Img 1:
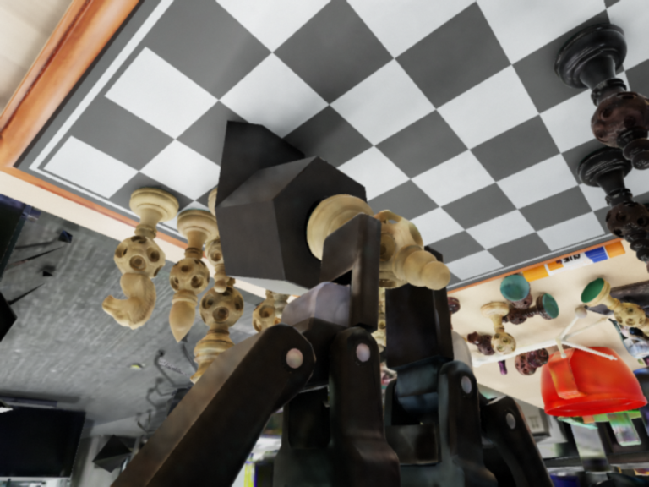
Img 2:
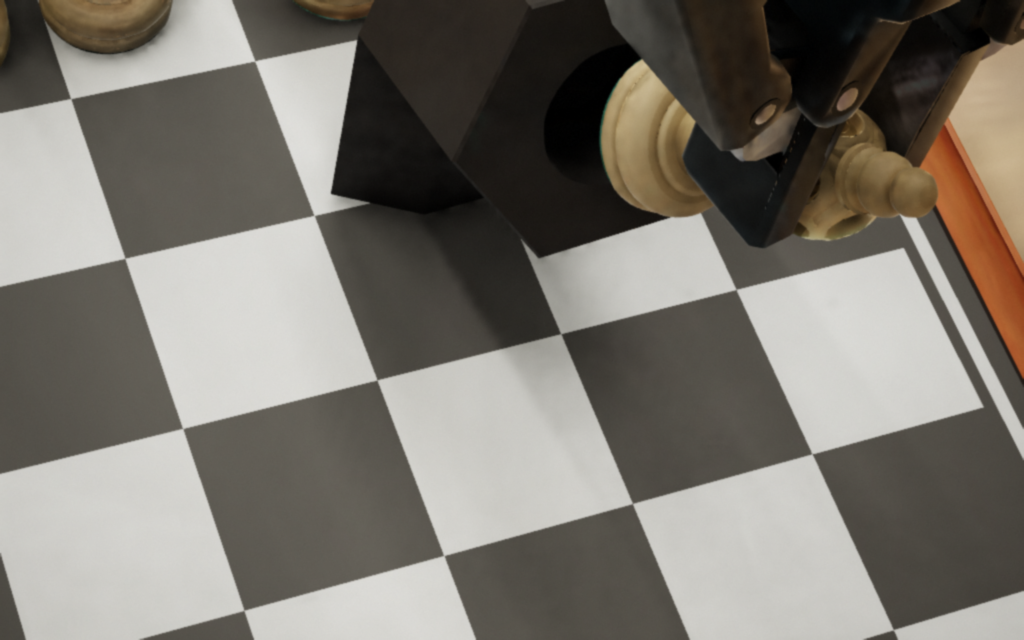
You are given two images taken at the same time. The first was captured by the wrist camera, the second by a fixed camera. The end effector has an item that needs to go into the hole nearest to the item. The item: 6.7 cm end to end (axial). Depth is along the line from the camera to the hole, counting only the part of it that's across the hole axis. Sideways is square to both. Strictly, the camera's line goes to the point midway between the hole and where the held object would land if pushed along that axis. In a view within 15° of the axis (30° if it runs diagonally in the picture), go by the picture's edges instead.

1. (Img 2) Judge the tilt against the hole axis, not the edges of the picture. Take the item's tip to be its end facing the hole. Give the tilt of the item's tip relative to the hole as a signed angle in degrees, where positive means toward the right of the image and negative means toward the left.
-22°
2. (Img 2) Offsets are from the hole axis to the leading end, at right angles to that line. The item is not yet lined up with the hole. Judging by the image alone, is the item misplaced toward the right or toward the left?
Toward the right
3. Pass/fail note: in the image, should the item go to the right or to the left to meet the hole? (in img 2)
To the left
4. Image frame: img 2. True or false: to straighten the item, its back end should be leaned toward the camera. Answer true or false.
false
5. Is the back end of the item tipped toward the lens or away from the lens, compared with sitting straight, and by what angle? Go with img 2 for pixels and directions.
Toward the lens, 9°
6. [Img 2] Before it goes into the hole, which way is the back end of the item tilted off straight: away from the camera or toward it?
The back end is tilted 9° toward the camera.
